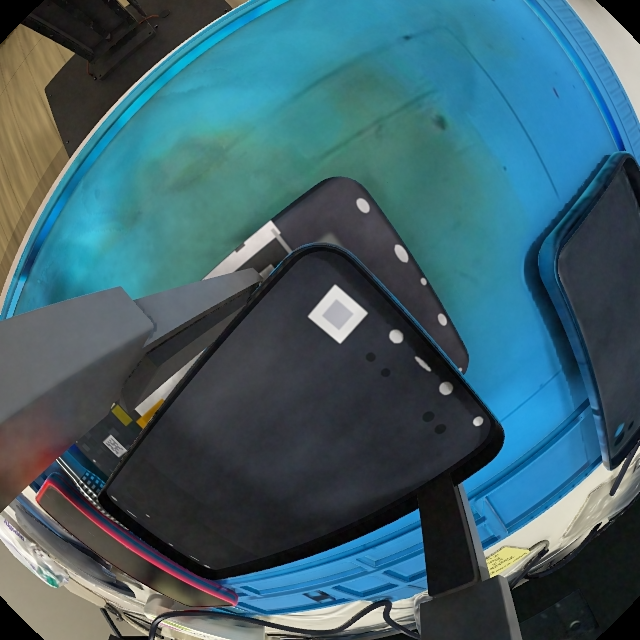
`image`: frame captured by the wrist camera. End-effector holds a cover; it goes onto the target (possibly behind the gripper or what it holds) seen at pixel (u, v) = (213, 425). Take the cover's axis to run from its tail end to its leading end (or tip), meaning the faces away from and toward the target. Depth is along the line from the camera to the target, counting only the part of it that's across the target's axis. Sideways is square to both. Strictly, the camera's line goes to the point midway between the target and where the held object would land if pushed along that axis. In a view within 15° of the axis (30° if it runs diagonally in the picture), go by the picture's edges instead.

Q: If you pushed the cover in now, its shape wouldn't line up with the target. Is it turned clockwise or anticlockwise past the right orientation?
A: It's turned anticlockwise past it.
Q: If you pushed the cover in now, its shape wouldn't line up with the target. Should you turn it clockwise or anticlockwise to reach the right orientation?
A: Turn it clockwise.
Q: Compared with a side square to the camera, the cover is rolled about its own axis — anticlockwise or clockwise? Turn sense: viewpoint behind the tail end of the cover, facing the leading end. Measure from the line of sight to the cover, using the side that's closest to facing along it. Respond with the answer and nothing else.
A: Clockwise
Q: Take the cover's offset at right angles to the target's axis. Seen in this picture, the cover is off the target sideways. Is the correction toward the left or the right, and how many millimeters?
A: Toward the left, 14.4 mm
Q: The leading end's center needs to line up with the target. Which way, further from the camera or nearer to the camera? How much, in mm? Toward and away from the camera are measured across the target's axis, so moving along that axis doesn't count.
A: 18.6 mm nearer
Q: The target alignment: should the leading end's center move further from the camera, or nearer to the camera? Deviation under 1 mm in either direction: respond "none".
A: Nearer
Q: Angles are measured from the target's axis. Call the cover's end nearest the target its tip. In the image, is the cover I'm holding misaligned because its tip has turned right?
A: Yes
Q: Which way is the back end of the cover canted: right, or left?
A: It's canted left.
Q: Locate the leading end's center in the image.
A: (235, 490)
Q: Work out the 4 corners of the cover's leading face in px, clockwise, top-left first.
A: (323, 239), (493, 426), (212, 567), (107, 491)
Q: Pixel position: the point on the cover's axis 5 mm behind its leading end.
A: (231, 500)
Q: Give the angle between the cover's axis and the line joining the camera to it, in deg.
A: 54
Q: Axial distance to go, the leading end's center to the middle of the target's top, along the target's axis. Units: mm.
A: 9.4 mm
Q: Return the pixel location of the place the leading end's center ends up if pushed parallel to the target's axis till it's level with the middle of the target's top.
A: (240, 472)
